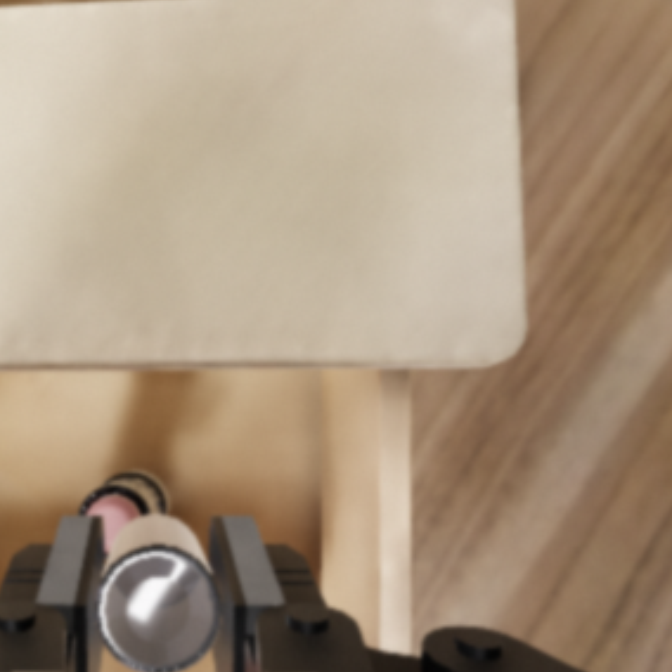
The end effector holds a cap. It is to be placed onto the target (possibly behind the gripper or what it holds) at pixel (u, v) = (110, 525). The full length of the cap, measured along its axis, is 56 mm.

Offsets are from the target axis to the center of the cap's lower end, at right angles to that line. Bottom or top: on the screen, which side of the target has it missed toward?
bottom
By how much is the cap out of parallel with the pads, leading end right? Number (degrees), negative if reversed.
0
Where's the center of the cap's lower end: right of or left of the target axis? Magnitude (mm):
Right, 9.3 mm
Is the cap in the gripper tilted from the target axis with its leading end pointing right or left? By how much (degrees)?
Left, 4 deg
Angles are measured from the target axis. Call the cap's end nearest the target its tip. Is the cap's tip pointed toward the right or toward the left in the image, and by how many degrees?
Toward the left, 4°
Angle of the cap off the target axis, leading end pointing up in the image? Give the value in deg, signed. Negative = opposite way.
0
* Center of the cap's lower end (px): (155, 561)
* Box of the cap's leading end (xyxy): [109, 514, 202, 608]
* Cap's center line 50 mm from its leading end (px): (158, 603)
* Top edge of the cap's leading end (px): (155, 514)
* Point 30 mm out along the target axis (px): (91, 539)
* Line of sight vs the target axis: 8 deg
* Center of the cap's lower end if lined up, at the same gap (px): (109, 526)
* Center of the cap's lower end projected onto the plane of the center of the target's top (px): (156, 559)
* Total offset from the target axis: 11.5 mm
